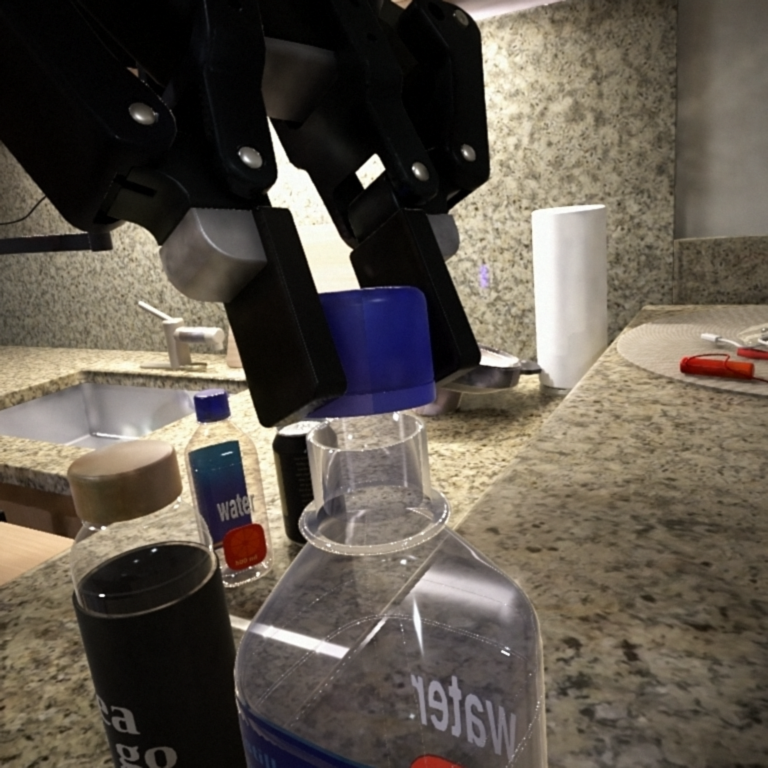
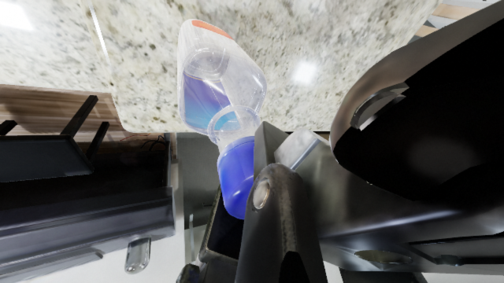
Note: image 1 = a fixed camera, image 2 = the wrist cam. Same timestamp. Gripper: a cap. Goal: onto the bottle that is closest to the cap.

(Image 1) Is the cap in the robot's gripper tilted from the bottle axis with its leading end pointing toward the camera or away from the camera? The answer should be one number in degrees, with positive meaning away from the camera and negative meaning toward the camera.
-10.1
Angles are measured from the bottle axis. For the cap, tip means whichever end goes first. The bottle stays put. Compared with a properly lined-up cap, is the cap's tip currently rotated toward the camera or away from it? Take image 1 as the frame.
The tip is rotated 10.1° toward the camera.
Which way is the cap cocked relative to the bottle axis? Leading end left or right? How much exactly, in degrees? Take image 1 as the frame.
Left, 0.8 degrees
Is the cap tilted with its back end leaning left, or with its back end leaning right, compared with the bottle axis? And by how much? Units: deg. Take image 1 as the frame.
Right, 0.8 degrees
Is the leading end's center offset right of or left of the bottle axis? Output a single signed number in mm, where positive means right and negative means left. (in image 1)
0
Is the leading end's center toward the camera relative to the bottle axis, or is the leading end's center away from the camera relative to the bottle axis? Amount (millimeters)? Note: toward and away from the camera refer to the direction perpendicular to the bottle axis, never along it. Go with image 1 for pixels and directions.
0 mm
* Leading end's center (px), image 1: (362, 405)
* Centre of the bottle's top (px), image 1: (366, 429)
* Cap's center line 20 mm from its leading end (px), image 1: (353, 309)
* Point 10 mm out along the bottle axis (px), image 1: (360, 384)
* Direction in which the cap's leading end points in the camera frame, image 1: [0.09, 0.99, 0.10]
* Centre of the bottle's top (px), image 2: (244, 152)
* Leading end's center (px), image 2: (247, 160)
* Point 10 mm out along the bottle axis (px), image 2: (250, 167)
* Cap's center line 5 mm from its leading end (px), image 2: (250, 167)
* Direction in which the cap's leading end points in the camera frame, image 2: [-0.29, -0.58, 0.76]
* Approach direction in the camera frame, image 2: [-0.32, -0.70, 0.64]
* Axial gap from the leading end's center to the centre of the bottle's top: 5 mm
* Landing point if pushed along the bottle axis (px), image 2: (244, 152)
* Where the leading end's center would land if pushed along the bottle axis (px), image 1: (365, 430)
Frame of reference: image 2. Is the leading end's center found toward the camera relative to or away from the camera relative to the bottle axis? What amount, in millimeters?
0 mm
